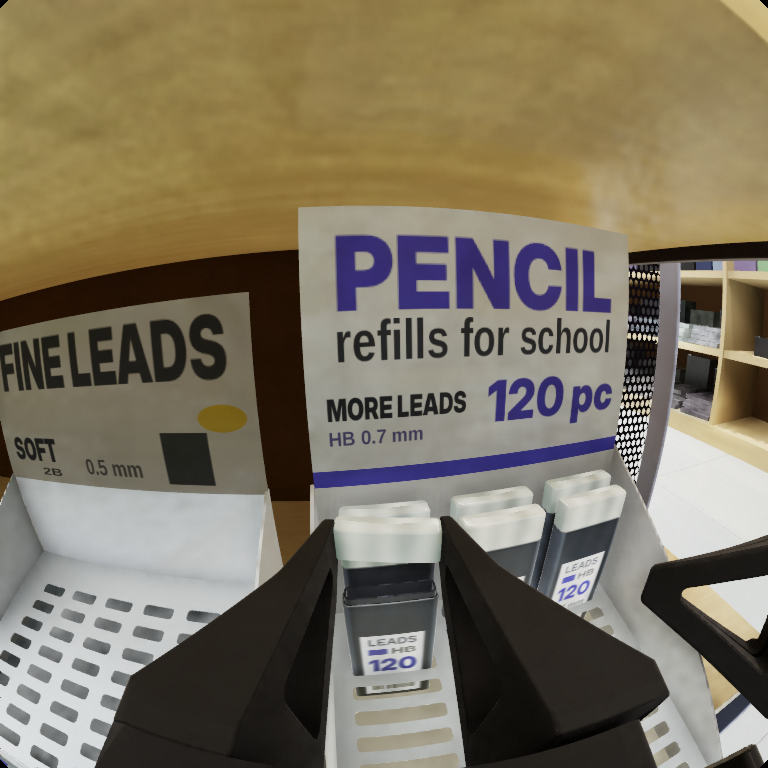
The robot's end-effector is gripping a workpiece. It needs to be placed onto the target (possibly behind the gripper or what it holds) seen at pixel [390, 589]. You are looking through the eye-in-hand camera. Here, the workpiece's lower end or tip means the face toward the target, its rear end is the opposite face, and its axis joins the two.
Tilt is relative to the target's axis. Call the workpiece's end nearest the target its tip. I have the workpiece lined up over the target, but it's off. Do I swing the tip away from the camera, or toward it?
Toward the camera.

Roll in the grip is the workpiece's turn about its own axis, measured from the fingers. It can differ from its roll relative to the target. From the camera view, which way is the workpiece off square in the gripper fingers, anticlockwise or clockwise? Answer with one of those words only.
clockwise

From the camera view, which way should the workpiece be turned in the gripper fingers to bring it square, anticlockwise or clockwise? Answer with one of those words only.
anticlockwise

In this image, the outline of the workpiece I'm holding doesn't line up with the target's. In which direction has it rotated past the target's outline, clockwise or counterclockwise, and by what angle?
Clockwise, 12°.

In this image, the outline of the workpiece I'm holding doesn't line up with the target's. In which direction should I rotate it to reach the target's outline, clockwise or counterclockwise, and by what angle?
Counterclockwise, 12°.

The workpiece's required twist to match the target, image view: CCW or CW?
CCW
